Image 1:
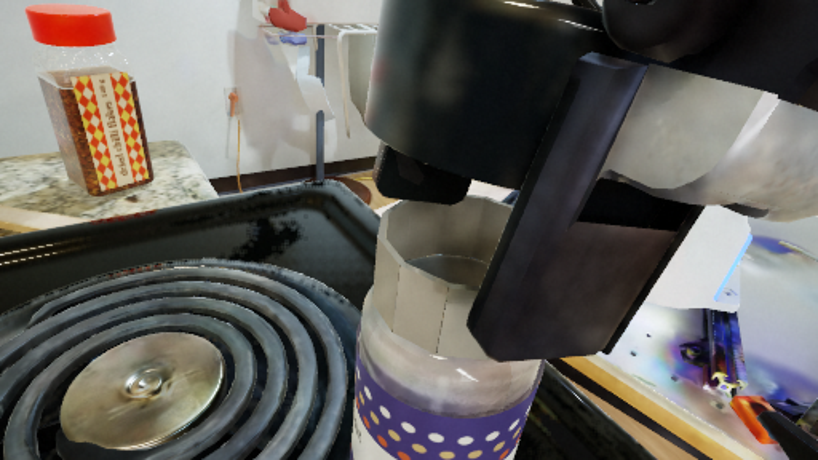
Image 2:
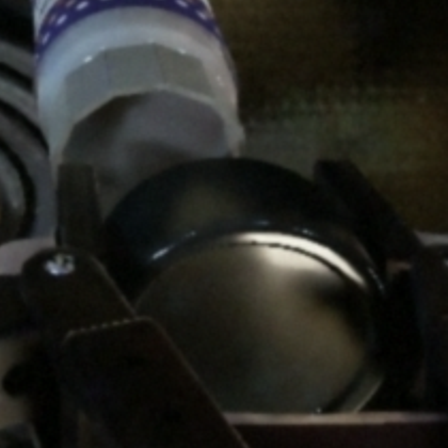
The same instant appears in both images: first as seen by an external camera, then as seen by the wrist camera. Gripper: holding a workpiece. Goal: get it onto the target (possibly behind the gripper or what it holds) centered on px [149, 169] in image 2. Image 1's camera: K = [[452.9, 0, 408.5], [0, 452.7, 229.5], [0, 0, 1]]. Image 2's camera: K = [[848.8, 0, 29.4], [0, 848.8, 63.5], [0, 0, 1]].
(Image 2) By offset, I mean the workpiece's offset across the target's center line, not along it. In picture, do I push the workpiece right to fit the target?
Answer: No
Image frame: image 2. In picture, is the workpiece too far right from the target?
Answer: Yes
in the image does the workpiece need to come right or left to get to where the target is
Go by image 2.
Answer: left
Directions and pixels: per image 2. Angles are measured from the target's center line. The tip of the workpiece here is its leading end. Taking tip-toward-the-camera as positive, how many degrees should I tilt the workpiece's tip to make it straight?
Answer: 5.8 degrees
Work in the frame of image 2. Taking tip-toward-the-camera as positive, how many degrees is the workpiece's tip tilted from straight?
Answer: -5.8 degrees
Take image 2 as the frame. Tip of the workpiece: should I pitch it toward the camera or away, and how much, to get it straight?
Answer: Toward, 5.8°
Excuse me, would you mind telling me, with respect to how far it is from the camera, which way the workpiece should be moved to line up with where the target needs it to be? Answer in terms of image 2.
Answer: Nearer the camera
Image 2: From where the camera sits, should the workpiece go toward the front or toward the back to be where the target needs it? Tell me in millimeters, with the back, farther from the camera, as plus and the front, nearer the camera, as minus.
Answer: -6.4 mm
